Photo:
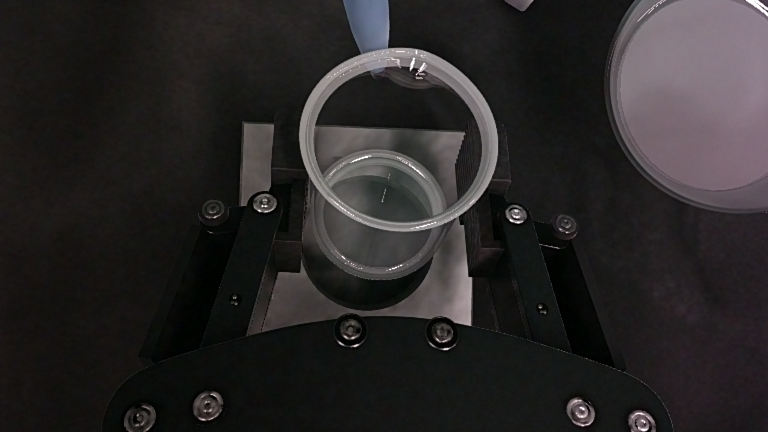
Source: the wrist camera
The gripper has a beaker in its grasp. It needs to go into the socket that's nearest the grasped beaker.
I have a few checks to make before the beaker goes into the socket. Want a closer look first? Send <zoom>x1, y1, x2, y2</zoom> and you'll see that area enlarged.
<zoom>170, 90, 480, 400</zoom>
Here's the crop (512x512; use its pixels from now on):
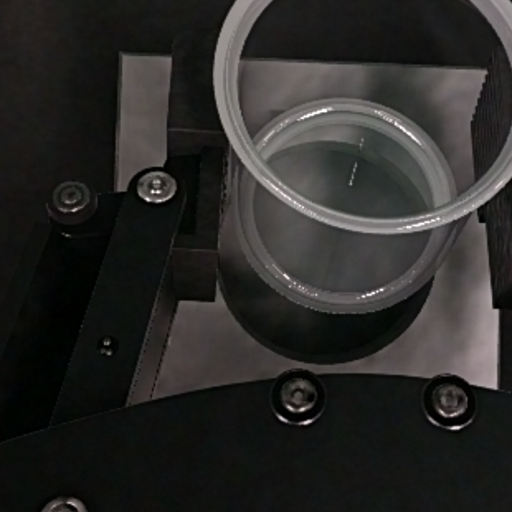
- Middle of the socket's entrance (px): [326, 252]
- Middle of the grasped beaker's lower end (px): [344, 207]
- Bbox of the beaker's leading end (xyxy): [232, 106, 453, 315]
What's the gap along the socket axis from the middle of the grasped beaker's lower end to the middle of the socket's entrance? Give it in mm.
Unclear from nearly end-on: probably 0 to 17 mm. A side view would settle it.
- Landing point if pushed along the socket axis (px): [340, 208]
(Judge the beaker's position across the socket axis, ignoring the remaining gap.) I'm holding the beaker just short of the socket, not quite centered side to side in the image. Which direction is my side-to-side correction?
Leftward.
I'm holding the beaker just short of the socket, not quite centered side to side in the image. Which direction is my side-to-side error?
Rightward.
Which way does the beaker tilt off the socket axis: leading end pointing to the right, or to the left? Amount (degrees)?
Left, 1 degree
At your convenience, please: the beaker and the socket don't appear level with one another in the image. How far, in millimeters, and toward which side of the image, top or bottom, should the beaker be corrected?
Toward the bottom, 7.3 mm
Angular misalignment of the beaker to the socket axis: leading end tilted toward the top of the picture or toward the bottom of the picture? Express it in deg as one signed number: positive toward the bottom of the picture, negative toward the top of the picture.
17
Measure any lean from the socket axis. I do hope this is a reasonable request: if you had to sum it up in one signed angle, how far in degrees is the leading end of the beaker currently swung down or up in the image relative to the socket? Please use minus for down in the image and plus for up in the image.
-17°
